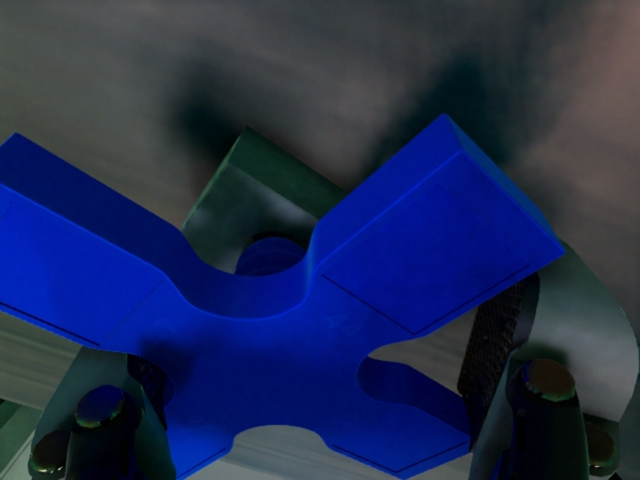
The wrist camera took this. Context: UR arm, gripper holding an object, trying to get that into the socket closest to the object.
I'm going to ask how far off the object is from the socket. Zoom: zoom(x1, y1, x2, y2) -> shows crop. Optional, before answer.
zoom(140, 160, 410, 430)
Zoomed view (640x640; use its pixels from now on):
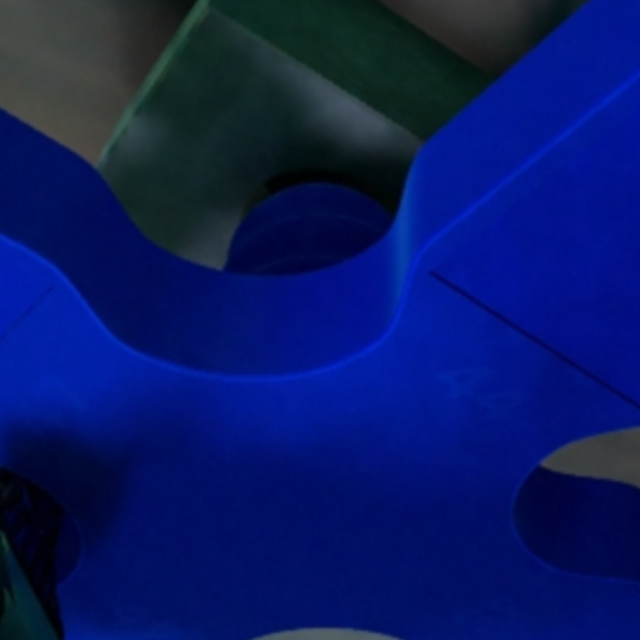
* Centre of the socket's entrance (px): [326, 237]
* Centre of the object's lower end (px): [324, 231]
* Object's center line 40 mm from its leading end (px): [297, 518]
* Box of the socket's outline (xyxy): [239, 168, 414, 299]
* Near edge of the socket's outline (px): [344, 172]
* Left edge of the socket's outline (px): [240, 214]
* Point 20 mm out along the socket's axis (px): [294, 355]
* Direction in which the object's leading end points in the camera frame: [-0.01, -0.65, 0.76]
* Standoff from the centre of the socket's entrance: 4.4 mm
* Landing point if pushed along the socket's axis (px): [330, 208]
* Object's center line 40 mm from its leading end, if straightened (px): [245, 515]
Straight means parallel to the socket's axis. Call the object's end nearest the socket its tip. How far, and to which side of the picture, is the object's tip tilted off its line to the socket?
7° to the left
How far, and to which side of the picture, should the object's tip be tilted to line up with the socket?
7° to the right
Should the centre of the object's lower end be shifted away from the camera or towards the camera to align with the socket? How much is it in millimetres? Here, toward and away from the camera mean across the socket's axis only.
Away, 5.2 mm
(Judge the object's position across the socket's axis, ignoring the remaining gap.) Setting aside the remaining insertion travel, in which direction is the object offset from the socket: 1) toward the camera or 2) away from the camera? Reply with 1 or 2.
1
